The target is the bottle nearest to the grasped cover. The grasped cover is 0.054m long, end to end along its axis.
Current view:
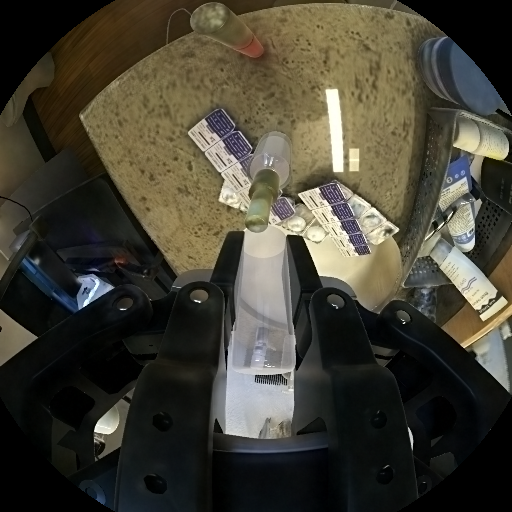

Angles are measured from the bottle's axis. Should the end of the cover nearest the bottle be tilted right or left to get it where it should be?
right

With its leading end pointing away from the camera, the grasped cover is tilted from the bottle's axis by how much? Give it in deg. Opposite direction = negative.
+1

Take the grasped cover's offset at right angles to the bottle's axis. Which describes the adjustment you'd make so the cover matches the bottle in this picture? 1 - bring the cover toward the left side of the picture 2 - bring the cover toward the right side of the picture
1

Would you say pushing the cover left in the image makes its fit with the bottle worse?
No

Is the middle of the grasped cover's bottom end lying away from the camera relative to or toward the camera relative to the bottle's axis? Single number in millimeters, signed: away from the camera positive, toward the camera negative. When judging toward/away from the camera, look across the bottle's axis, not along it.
-3

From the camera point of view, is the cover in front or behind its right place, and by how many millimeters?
In front, 3 mm
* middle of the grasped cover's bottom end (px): [263, 242]
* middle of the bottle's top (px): [255, 225]
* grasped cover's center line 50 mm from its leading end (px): [263, 358]
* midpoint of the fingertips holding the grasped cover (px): [263, 253]
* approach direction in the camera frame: [0.16, -0.75, 0.64]
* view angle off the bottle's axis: 41°
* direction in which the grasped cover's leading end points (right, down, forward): [0.02, -0.76, 0.65]
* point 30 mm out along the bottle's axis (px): [243, 272]
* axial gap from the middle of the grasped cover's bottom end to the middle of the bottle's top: 14 mm
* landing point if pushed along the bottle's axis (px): [267, 222]
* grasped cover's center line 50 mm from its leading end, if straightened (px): [239, 356]
